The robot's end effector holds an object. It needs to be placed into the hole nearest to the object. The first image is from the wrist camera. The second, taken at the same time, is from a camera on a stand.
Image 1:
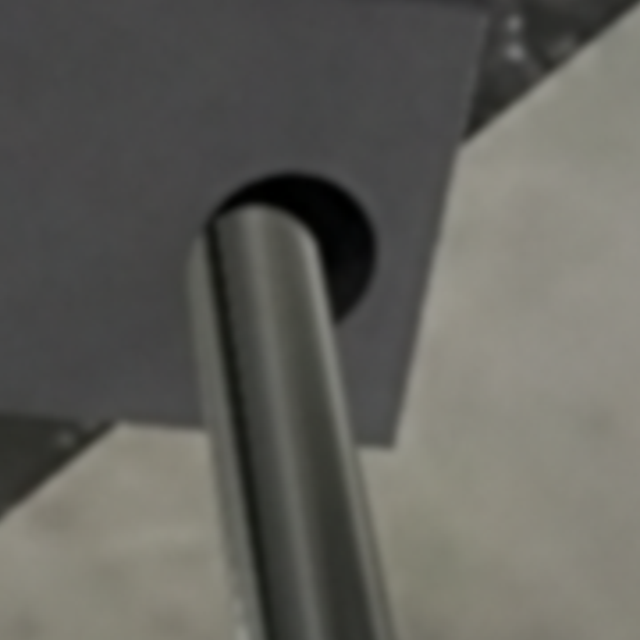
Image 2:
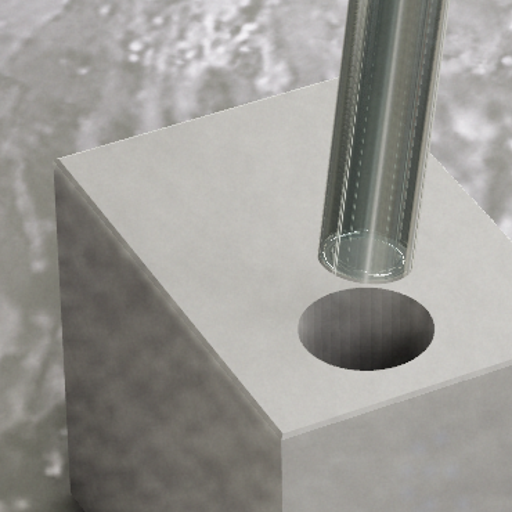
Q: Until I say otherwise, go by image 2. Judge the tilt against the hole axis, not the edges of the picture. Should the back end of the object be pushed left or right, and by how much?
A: Left, 6.3°
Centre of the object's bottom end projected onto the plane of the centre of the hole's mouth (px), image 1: (247, 234)
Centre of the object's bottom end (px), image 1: (252, 272)
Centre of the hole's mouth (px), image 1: (286, 258)
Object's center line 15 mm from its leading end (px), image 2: (381, 134)
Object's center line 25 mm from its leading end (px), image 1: (272, 388)
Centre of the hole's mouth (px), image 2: (366, 328)
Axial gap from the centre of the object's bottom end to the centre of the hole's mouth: 6 mm
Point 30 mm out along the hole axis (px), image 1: (313, 450)
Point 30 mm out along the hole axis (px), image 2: (366, 92)
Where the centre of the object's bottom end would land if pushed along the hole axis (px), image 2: (365, 306)

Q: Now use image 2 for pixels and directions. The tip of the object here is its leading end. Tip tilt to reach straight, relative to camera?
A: 5.3° away from the camera.
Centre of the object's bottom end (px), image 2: (365, 258)

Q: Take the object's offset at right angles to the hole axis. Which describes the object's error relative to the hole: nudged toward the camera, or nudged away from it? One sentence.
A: It's nudged away from the camera.

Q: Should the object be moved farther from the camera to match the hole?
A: No
